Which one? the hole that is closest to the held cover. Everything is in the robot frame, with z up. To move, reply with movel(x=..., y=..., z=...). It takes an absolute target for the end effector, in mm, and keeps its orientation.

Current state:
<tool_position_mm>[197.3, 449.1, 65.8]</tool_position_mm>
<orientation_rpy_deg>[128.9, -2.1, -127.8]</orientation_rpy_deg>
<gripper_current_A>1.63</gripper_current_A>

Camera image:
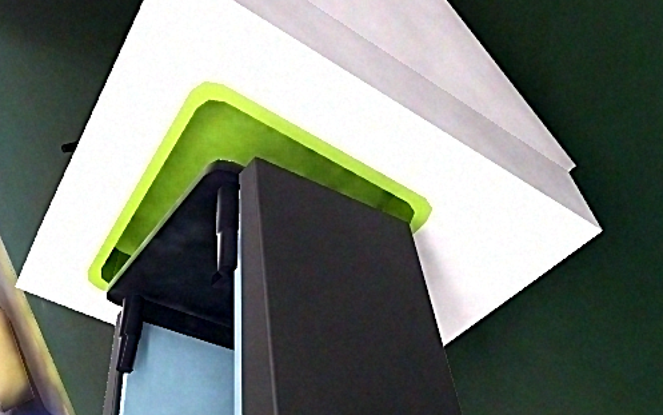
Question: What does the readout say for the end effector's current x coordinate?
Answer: 197.3
